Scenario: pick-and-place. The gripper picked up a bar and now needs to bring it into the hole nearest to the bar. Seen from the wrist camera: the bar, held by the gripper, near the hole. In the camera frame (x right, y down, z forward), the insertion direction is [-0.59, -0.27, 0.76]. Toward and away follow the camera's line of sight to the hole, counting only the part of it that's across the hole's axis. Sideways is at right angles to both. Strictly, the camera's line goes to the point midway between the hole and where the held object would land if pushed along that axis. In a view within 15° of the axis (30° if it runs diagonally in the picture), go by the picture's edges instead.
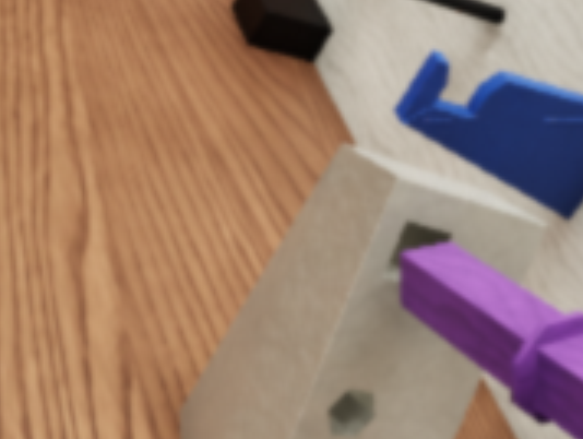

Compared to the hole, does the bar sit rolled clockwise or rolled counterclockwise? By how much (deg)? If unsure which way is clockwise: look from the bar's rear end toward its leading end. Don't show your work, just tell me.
counterclockwise, 26°
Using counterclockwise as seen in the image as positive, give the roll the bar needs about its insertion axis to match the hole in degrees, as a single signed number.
-26
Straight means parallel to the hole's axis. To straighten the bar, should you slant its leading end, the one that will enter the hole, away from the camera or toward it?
toward
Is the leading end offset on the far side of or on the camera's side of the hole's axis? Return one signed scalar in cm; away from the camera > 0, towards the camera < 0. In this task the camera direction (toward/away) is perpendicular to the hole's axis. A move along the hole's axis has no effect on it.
-0.2
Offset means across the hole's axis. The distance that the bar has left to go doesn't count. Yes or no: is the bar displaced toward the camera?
Yes
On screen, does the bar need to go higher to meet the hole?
Yes
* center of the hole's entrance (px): [418, 255]
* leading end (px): [425, 273]
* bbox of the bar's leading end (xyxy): [399, 241, 451, 306]
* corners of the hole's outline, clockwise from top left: [406, 220], [452, 234], [429, 289], [382, 277]
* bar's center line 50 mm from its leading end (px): [546, 358]
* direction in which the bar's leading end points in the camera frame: [-0.55, -0.24, 0.80]
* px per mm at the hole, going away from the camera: 3.1
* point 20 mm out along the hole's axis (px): [464, 286]
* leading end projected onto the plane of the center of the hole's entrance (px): [406, 259]
